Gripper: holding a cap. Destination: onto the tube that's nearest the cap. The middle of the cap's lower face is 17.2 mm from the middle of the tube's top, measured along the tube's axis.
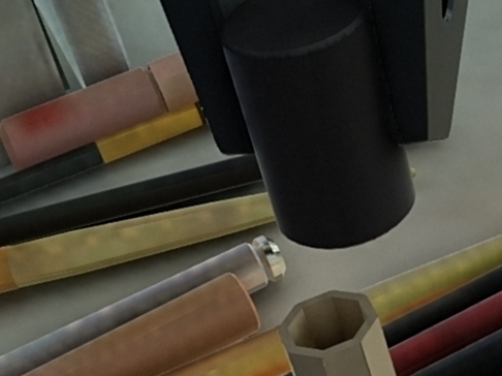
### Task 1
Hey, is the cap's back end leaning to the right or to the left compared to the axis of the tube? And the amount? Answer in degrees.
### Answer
Right, 1.3°
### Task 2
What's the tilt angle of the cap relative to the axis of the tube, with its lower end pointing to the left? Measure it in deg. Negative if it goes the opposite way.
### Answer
1.3
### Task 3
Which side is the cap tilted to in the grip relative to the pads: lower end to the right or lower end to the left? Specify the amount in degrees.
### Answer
0.0°
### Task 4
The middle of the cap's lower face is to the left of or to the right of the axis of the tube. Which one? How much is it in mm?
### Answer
Right, 7.0 mm
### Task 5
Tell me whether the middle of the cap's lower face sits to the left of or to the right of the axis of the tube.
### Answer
Right
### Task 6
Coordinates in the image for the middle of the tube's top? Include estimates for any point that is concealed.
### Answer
(327, 322)
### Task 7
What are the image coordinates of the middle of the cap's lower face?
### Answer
(347, 209)
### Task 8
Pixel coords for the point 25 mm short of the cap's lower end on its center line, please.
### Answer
(302, 42)
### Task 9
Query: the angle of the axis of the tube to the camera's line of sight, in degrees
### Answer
52.4°
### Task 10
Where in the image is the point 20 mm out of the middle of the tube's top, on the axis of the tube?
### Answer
(289, 206)
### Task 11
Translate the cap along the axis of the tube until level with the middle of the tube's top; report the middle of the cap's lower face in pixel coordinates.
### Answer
(377, 309)
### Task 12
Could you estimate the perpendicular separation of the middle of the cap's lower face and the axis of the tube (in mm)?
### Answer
7.0 mm
